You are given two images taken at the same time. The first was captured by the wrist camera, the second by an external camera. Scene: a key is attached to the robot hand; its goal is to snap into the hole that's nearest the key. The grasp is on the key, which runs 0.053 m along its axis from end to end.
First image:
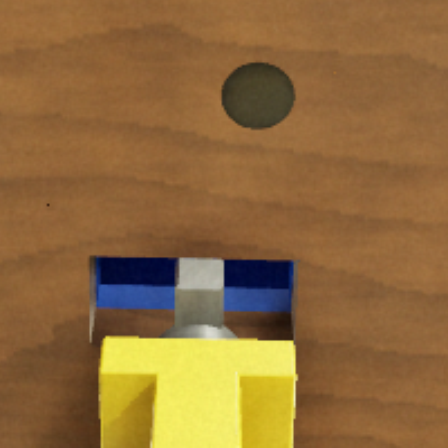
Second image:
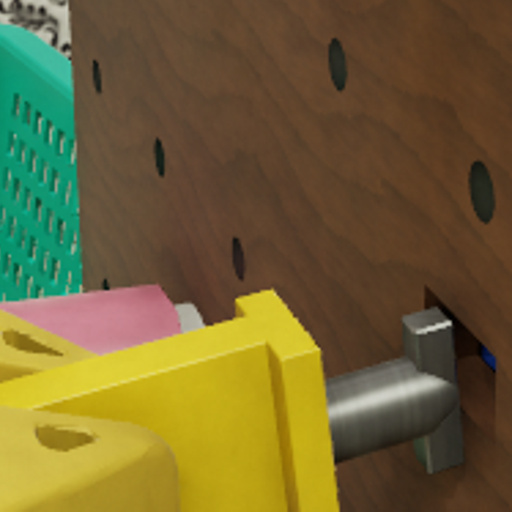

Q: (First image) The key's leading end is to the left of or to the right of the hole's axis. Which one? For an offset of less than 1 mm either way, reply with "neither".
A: neither
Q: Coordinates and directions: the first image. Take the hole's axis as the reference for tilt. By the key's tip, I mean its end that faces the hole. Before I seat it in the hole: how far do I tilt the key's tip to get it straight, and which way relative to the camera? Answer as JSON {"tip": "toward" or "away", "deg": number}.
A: {"tip": "away", "deg": 6}
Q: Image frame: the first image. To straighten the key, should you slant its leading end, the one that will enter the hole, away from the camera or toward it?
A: away
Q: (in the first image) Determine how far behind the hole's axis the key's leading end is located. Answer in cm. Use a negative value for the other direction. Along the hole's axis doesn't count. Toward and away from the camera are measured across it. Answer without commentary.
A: 0.21
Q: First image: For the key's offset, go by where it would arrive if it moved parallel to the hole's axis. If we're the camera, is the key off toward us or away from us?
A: away from us
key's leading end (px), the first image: [199, 330]
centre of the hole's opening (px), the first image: [192, 303]
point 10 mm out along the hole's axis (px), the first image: [190, 373]
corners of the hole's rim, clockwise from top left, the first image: [89, 257], [298, 262], [293, 348], [91, 343]
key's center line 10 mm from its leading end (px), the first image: [197, 412]
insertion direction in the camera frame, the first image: [0.03, -0.39, 0.92]
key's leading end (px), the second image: [452, 385]
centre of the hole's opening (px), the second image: [459, 361]
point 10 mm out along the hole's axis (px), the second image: [363, 380]
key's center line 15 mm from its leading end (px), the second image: [308, 428]
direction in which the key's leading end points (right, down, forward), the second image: [0.89, -0.20, 0.40]
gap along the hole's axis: 0.10 cm
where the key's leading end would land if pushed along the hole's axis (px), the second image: [461, 383]
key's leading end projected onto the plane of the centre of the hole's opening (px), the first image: [199, 324]
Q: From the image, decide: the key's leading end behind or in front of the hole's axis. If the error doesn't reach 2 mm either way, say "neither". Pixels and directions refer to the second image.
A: neither
